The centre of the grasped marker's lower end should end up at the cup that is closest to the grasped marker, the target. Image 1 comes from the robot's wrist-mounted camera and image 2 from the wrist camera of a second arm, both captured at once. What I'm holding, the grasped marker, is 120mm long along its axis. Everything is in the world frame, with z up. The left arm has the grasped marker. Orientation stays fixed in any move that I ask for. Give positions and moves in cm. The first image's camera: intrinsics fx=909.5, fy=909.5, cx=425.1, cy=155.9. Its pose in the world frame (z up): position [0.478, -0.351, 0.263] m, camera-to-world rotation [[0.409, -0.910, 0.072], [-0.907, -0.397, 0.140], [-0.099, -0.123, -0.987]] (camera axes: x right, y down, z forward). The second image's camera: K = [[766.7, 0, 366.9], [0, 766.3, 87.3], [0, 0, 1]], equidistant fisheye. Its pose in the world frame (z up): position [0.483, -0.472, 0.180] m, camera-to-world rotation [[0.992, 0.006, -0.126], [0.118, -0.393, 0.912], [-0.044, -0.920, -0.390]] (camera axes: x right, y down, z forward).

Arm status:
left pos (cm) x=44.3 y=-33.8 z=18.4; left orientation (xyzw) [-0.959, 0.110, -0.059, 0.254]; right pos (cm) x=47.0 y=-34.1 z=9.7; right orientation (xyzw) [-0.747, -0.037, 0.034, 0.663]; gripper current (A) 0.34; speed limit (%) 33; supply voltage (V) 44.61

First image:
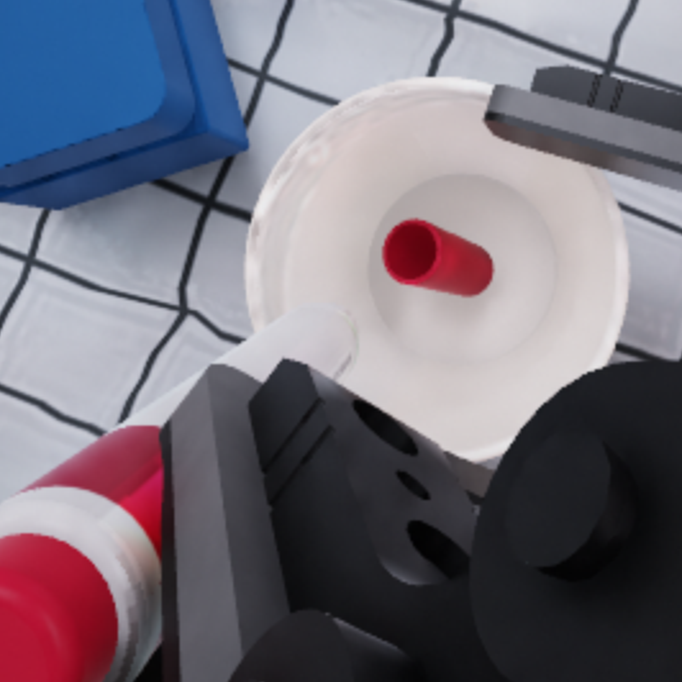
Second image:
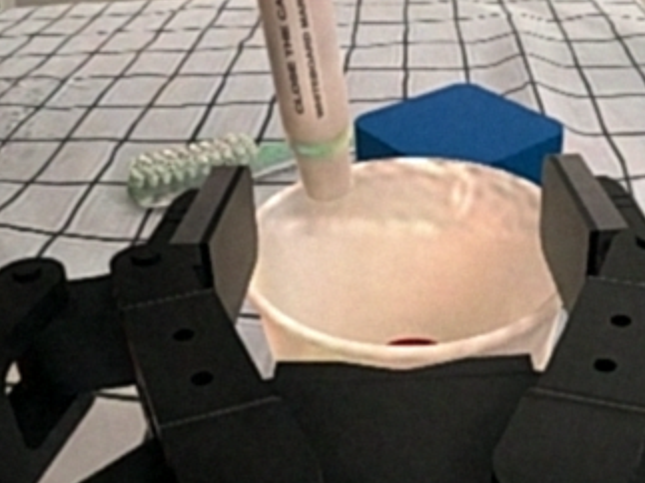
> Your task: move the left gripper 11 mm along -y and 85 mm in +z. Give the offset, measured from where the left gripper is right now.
x=0.0 y=-1.1 z=8.5
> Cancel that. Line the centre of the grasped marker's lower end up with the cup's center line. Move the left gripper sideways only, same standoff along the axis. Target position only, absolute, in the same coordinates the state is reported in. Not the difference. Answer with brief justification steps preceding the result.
Now at x=44.3 y=-33.8 z=18.4
Move by x=1.9 y=-1.2 z=0.0
x: 44.3 + 1.9 = 46.2
y: -33.8 - 1.2 = -35.0
z: 18.4 + 0.0 = 18.4
Answer: x=46.2 y=-35.0 z=18.4
